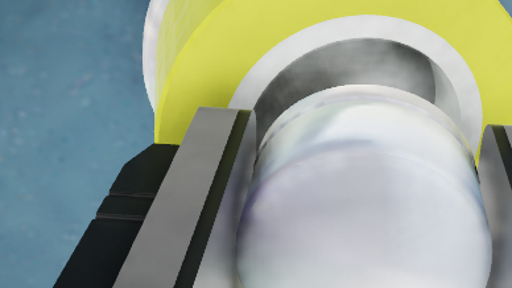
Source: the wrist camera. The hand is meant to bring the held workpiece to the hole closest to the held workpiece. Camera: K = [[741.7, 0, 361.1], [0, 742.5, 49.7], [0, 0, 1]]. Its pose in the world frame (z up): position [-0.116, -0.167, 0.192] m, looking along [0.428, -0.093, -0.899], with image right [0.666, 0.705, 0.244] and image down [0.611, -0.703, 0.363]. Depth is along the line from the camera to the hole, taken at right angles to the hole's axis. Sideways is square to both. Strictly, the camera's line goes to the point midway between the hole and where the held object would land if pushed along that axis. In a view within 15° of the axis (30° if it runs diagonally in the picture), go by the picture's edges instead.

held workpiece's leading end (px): (365, 177)
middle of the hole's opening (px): (356, 138)
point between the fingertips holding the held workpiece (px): (365, 206)
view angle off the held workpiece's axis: 30.8°
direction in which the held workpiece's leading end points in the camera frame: [0.02, -0.36, 0.93]
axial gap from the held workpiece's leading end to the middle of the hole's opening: 0.58 cm
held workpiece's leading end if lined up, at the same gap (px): (367, 158)
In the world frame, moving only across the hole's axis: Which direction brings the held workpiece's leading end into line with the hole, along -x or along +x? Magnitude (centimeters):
0.20 cm -x
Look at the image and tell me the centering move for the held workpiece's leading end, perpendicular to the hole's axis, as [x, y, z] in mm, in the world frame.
[-2.0, 2.2, 0.0]
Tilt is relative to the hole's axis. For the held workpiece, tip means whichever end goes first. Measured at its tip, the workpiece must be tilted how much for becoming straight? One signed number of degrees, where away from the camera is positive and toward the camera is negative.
-6.9°
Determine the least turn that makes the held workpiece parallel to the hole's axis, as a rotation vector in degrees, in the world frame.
[-10, 11, 0]
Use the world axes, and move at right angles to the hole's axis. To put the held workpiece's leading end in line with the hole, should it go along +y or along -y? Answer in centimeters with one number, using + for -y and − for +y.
-0.22
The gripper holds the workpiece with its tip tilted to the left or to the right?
The tip is tilted to the right.
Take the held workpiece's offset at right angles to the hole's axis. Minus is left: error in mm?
-1.4 mm
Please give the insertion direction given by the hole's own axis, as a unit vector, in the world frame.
[0.00, 0.00, -1.00]
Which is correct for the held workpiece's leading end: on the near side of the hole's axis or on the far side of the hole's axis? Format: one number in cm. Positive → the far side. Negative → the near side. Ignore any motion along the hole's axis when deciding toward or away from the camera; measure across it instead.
0.26
